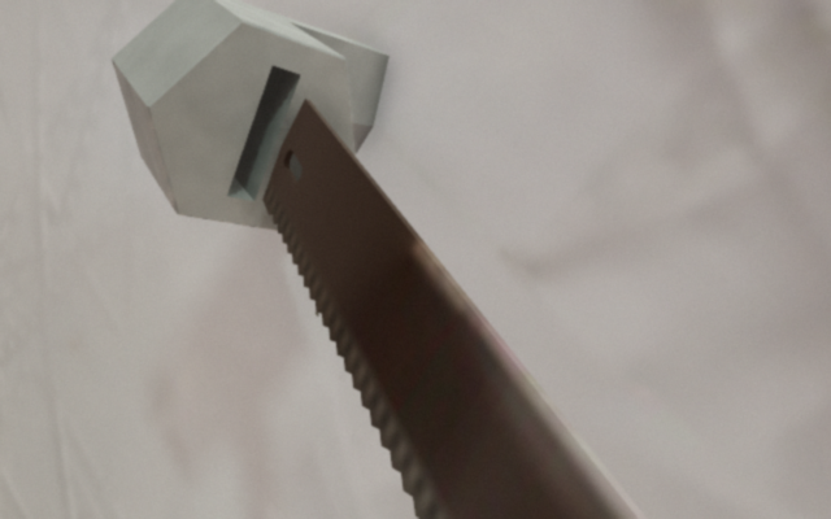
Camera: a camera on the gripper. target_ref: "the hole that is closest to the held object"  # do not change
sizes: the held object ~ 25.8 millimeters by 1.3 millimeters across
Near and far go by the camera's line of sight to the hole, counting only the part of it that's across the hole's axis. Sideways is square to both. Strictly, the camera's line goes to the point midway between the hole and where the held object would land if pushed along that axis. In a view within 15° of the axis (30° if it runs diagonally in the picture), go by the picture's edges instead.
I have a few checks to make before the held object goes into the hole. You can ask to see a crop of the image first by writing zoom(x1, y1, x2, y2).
zoom(170, 10, 600, 440)
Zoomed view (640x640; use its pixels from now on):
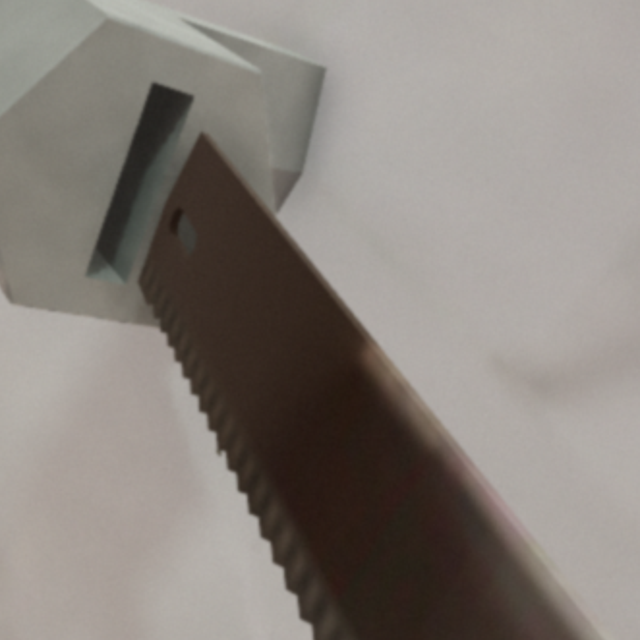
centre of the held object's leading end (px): [169, 204]
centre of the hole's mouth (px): [138, 187]
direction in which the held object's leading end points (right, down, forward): [-0.39, -0.51, 0.77]
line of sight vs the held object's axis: 26 deg
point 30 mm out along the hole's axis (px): [222, 271]
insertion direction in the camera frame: [-0.52, -0.49, 0.70]
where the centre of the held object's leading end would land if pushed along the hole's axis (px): [161, 197]
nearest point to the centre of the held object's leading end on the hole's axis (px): [146, 195]
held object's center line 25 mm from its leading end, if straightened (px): [240, 274]
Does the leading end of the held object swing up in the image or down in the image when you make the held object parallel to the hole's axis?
down
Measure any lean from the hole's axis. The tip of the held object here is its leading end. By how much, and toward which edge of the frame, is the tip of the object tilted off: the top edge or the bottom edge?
6° toward the top edge
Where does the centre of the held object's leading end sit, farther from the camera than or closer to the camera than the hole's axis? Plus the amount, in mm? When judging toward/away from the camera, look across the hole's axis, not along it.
3.9 mm farther
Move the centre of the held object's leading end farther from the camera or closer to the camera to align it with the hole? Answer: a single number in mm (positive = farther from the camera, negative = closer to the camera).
-3.9
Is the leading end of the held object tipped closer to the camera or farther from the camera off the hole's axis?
farther
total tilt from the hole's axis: 8 deg
